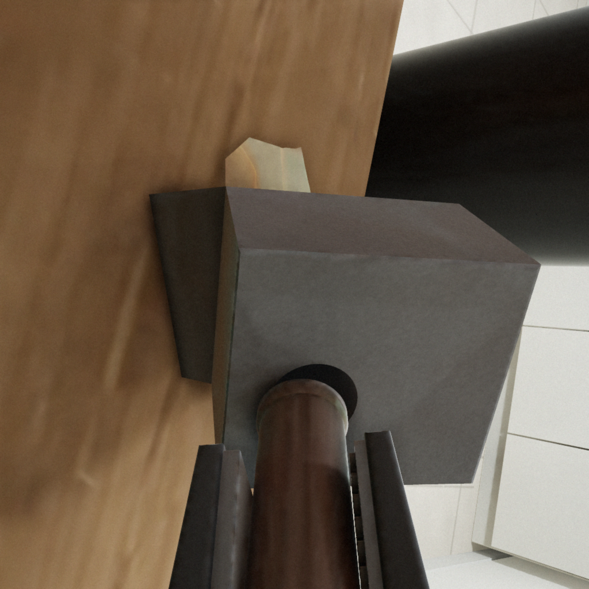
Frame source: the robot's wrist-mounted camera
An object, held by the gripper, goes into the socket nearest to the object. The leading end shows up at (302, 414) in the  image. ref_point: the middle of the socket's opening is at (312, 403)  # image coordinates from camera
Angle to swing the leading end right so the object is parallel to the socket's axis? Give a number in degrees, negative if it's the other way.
-10
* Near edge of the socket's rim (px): (302, 366)
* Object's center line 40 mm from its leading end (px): (302, 561)
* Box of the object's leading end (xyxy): [257, 377, 346, 448]
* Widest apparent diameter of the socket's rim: 92 px
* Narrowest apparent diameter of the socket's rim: 74 px
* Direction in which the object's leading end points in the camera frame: [0.01, -0.45, 0.89]
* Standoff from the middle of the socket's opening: 3.2 mm
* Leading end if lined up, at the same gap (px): (315, 411)
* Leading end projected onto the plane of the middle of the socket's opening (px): (299, 406)
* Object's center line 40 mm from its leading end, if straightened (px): (341, 555)
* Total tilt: 10°
